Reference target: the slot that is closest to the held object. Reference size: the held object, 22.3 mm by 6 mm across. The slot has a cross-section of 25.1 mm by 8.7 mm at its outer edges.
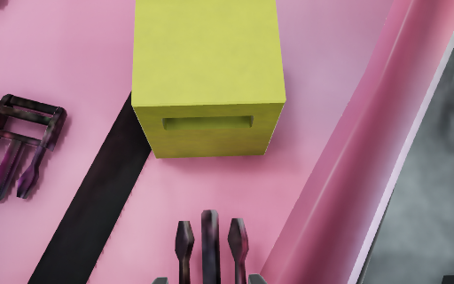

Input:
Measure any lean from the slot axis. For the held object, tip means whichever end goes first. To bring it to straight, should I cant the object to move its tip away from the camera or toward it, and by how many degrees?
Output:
Tip away from the camera, 7.5°

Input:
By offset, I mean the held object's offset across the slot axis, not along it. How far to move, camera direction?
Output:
7.7 mm toward the camera.

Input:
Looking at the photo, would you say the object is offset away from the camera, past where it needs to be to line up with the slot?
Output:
Yes

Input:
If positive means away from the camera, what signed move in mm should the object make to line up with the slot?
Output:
-7.7 mm
